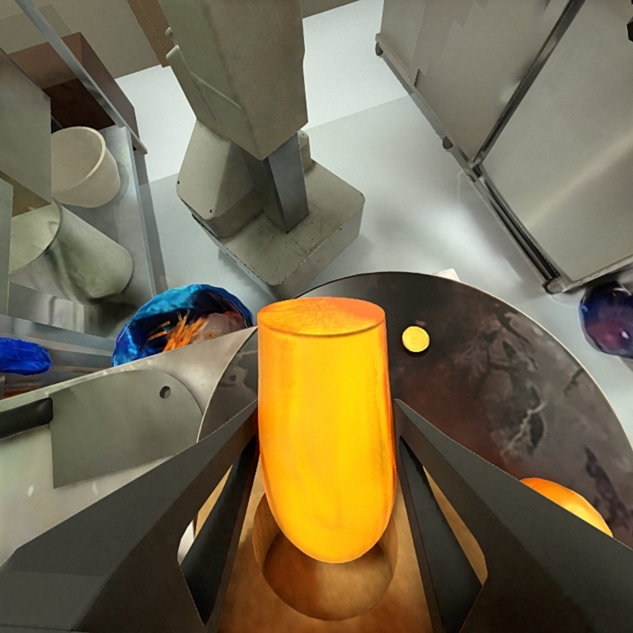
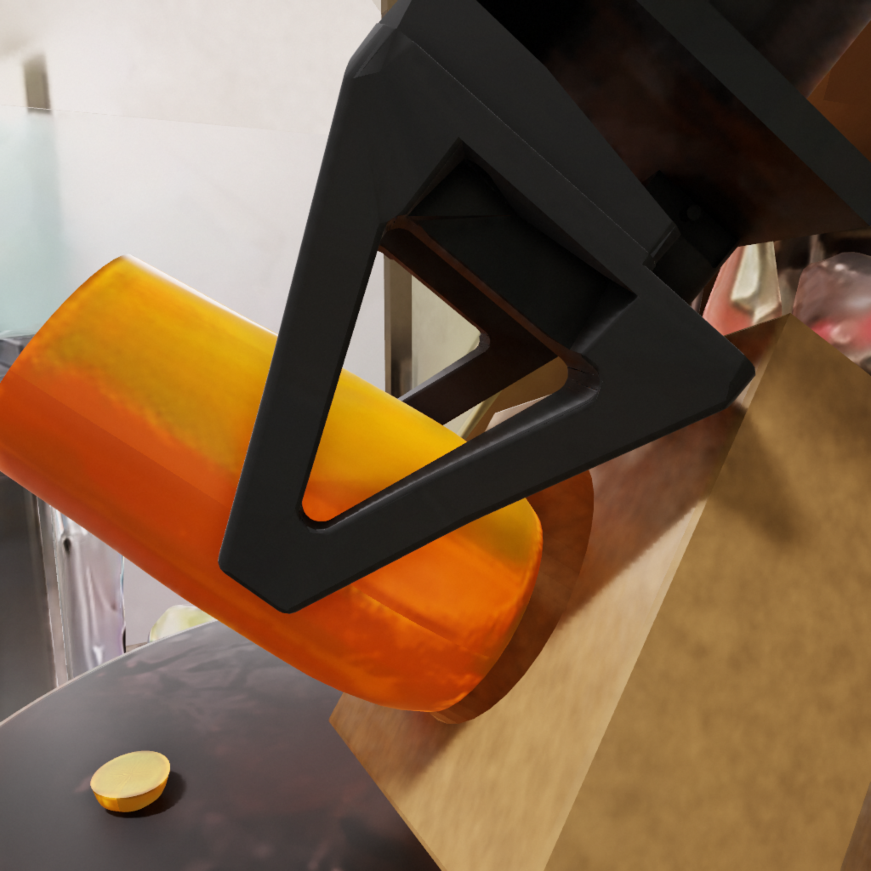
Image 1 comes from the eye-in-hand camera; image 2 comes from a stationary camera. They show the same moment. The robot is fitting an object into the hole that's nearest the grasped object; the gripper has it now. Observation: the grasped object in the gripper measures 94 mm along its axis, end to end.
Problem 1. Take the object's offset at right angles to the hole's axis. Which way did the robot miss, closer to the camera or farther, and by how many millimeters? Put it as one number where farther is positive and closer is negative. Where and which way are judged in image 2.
+4.6 mm

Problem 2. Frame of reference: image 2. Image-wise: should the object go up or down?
Up

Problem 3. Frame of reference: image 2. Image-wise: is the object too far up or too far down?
Too far down
